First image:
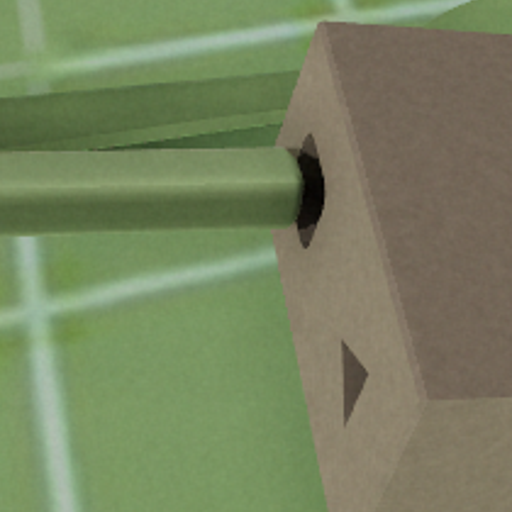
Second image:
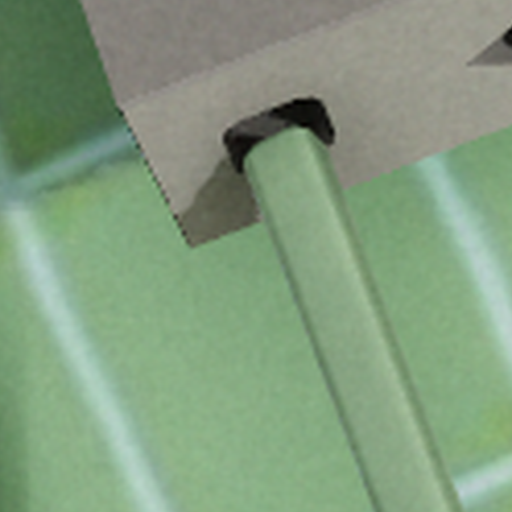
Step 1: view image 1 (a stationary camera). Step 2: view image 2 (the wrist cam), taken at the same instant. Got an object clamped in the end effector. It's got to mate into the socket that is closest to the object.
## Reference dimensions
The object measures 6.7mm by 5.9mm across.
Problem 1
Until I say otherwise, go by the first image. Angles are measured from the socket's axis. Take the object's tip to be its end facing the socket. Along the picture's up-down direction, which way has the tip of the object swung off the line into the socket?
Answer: Upward

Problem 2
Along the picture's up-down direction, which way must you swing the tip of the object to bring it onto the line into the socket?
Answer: Downward

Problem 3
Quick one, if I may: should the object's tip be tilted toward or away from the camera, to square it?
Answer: Away

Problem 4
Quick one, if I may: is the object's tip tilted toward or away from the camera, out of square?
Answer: Toward
